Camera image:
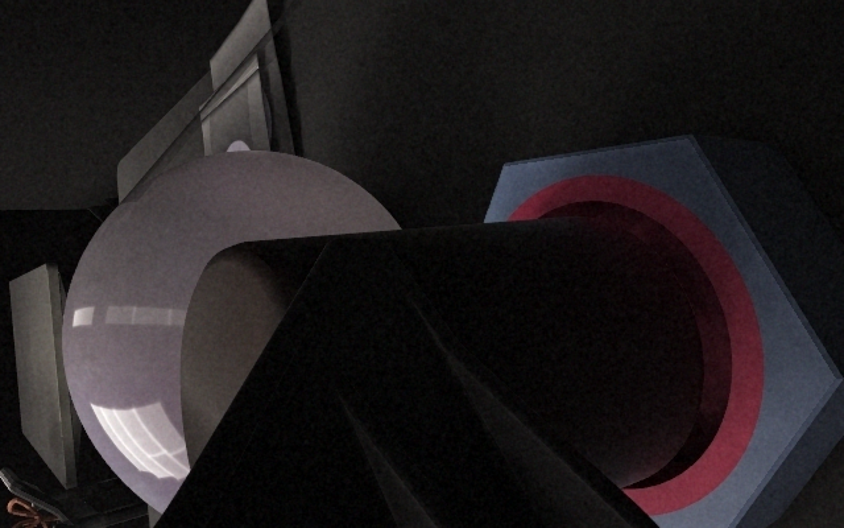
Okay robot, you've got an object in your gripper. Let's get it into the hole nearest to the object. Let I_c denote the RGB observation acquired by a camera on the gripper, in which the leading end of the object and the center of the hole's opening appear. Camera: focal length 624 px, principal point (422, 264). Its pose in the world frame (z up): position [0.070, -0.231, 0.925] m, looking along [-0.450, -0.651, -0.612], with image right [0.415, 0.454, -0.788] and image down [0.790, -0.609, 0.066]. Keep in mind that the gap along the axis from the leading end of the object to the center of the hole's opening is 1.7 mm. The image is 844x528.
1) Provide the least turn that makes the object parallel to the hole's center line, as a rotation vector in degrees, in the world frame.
[1, 0, 0]
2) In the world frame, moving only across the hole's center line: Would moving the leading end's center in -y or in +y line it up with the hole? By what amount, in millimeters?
+y, 4 mm
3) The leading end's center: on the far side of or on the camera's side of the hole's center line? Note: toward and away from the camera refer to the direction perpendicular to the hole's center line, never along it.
Far side
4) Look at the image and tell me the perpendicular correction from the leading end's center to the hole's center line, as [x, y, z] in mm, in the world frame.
[0.7, 3.9, 0.0]
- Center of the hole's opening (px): (589, 343)
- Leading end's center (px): (576, 349)
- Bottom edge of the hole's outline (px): (629, 489)
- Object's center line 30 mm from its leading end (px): (508, 363)
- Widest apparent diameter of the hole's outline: 295 px
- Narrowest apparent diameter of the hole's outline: 234 px
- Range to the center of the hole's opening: 19.6 cm
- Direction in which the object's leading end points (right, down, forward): [0.78, -0.05, 0.62]
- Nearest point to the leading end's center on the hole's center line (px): (585, 344)
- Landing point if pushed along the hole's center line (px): (580, 348)
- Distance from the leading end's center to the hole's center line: 4 mm
